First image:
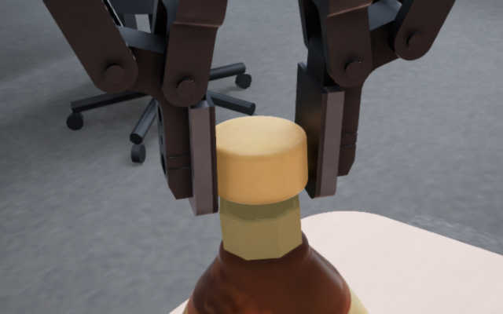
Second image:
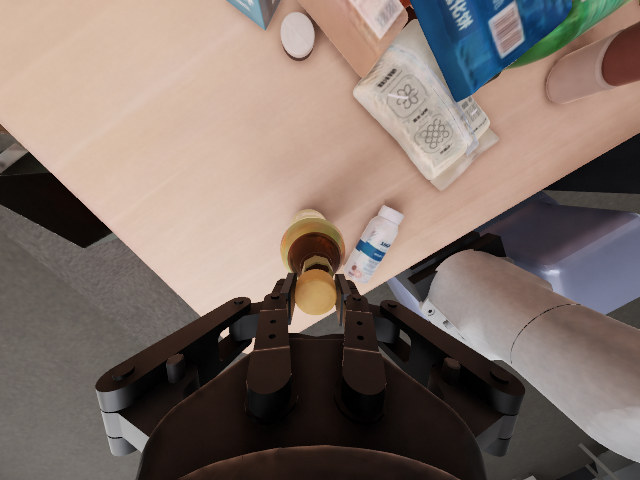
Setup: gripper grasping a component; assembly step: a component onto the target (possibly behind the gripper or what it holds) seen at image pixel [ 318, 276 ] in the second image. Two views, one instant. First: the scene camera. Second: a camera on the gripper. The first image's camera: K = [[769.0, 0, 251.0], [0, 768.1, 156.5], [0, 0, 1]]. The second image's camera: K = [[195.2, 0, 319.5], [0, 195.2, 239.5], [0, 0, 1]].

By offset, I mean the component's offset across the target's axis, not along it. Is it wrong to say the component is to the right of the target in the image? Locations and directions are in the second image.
Yes

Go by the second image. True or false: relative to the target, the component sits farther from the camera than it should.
True

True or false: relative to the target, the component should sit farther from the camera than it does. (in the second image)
False

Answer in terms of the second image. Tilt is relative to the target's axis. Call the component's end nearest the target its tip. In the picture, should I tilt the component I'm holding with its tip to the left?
Yes
